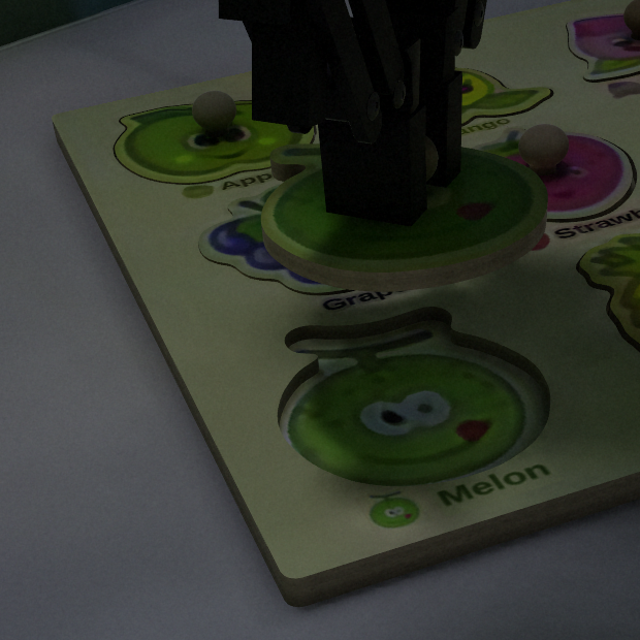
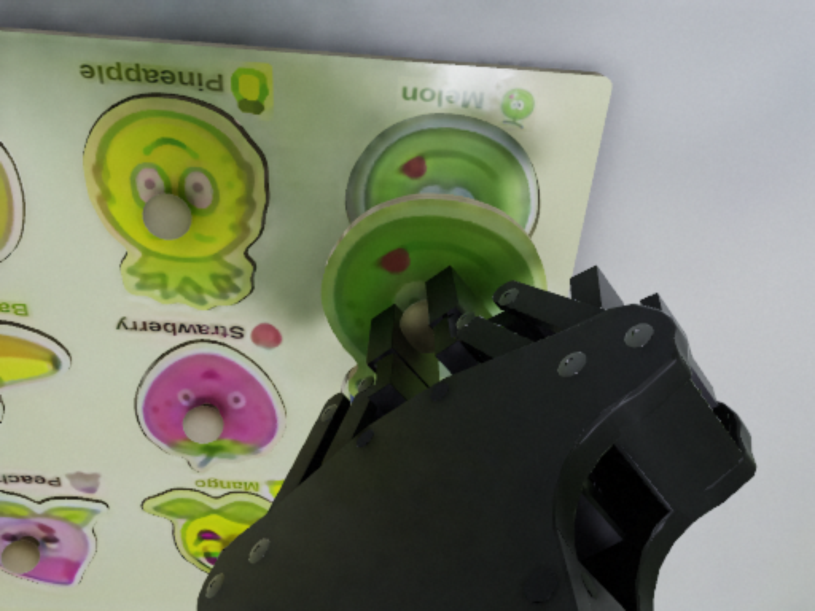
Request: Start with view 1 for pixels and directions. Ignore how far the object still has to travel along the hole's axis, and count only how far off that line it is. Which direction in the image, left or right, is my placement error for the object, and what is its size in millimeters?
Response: Left, 0.9 mm

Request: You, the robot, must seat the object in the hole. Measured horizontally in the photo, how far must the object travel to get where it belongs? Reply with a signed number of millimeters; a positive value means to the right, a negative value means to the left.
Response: +0.9 mm

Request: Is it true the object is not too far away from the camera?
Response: No

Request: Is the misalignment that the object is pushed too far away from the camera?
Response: Yes
